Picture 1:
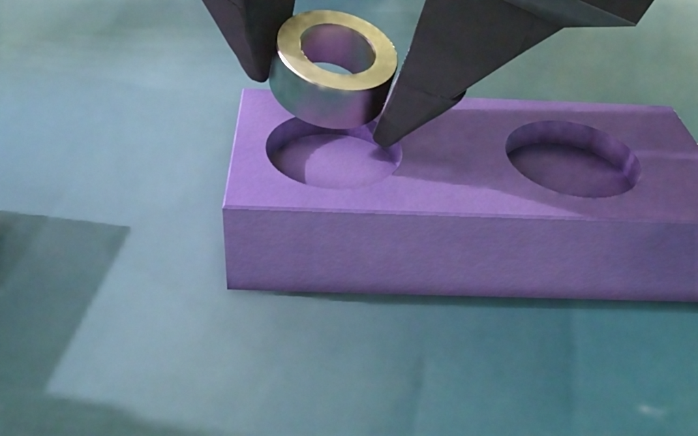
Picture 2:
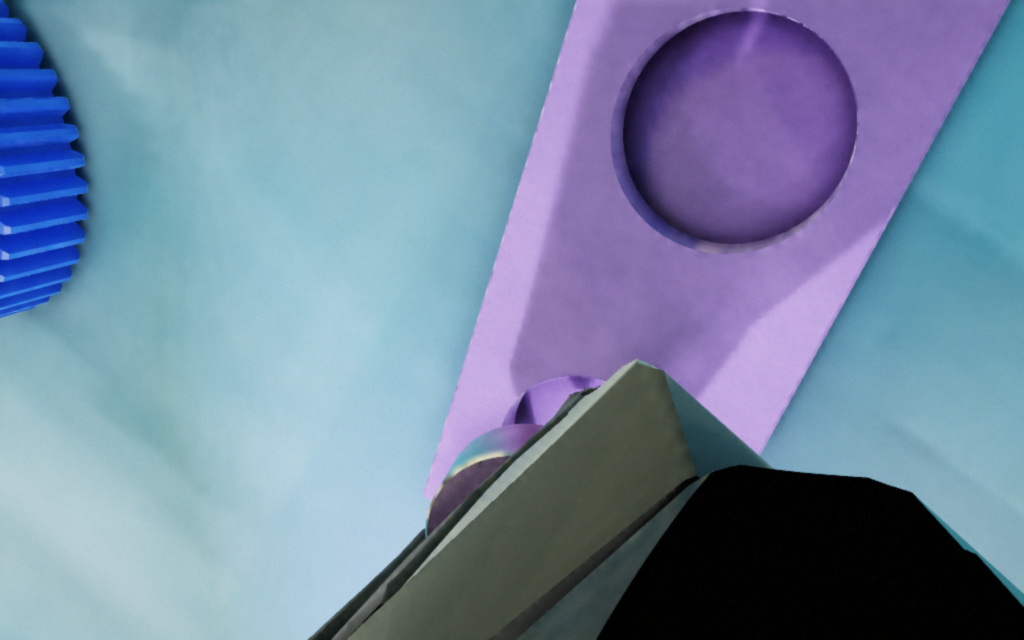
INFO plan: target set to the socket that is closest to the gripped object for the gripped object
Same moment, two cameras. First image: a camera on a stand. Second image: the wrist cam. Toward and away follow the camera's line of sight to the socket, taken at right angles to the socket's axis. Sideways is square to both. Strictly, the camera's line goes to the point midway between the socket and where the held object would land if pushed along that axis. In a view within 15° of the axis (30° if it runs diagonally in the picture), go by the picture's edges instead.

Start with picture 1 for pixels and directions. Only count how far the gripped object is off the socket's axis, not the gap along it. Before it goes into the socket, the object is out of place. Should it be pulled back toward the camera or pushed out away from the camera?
Pulled back

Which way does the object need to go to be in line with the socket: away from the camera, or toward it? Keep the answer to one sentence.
It needs to go toward the camera.

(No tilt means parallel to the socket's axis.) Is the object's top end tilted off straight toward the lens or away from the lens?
Toward the lens, 11 degrees.

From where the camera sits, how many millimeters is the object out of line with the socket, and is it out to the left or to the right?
2.1 mm, to the left

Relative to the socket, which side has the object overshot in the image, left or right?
Left

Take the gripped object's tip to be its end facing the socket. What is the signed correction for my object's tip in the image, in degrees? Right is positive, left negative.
9°
